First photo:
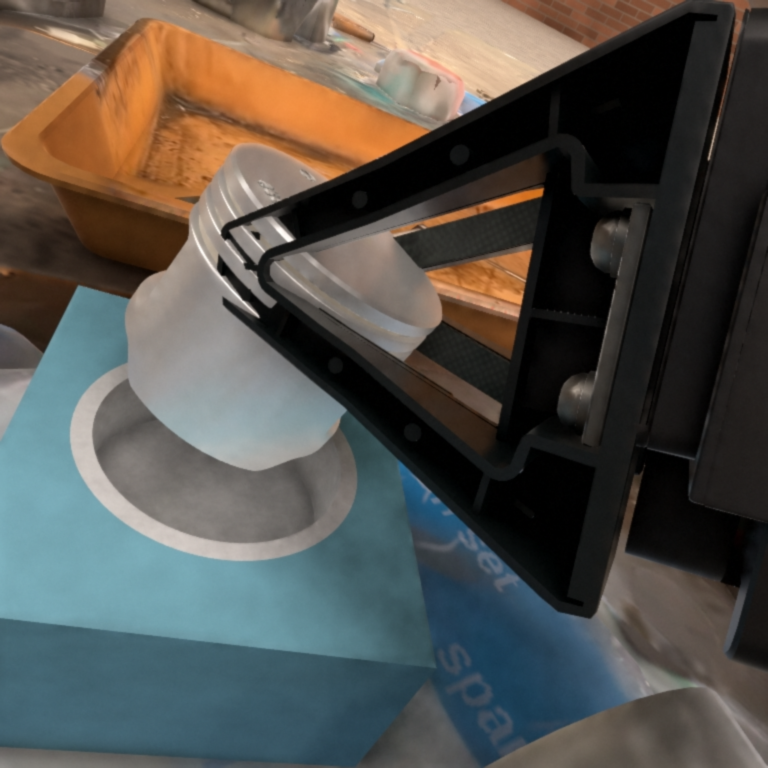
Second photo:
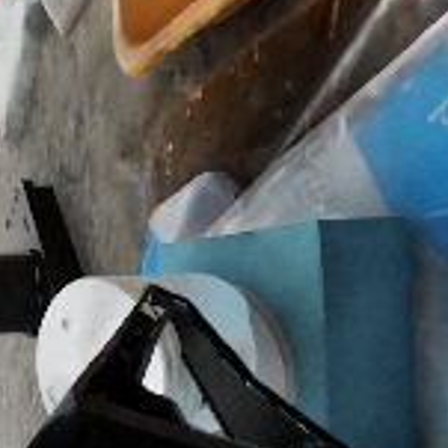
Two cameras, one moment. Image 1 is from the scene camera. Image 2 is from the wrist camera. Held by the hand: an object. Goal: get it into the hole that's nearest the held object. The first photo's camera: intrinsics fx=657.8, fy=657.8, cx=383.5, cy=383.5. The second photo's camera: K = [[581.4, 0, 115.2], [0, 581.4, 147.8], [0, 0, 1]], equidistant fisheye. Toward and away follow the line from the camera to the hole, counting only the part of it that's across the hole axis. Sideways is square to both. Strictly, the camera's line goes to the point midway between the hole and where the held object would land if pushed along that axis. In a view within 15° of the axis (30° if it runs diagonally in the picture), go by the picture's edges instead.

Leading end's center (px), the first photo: (225, 379)
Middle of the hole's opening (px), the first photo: (225, 442)
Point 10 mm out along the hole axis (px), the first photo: (237, 411)
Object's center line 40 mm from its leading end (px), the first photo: (329, 252)
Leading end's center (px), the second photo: (196, 353)
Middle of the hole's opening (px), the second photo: (228, 377)
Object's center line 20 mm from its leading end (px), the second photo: (156, 361)
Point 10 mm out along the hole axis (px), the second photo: (204, 382)
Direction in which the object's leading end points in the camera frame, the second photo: [0.72, 0.14, 0.68]
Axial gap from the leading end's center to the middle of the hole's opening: 10 mm
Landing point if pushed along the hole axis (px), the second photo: (221, 349)
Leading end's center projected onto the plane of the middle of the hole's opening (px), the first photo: (214, 411)
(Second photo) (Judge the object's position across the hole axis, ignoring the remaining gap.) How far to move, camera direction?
1 mm toward the camera.
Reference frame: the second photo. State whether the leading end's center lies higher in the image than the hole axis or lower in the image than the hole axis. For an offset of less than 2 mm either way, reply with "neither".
Higher
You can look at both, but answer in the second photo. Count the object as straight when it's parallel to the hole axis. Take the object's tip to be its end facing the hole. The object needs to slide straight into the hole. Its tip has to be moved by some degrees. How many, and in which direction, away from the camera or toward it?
17 degrees, toward the camera.
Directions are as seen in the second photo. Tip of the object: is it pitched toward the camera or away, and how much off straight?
Away, 17°
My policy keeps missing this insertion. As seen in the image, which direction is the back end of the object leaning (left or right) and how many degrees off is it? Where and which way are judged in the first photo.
Right, 17 degrees
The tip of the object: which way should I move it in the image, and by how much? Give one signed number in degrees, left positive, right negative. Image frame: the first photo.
-17°
